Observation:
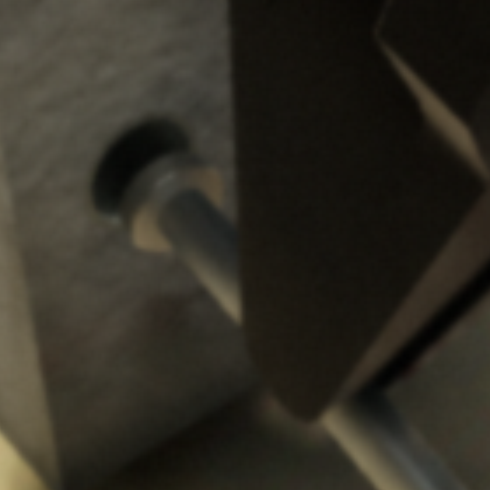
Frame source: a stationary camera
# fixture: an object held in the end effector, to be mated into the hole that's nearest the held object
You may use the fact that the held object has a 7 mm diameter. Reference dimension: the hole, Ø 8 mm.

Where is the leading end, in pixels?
(155, 184)
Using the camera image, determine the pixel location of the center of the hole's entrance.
(141, 172)
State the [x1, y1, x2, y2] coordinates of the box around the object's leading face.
[111, 142, 199, 224]
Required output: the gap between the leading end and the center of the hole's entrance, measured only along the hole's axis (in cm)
0.22 cm
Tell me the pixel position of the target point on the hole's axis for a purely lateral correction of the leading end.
(161, 188)
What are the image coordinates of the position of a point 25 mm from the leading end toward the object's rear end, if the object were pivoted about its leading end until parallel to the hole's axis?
(425, 418)
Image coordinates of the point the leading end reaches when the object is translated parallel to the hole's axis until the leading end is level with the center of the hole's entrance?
(136, 167)
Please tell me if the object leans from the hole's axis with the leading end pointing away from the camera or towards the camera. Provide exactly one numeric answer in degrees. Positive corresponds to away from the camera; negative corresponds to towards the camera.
-3
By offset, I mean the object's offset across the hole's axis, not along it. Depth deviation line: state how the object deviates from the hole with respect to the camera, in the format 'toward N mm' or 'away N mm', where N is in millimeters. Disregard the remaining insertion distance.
toward 0.7 mm
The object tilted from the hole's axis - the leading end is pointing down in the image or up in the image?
up
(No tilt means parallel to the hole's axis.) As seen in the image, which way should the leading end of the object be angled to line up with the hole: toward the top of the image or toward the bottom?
bottom
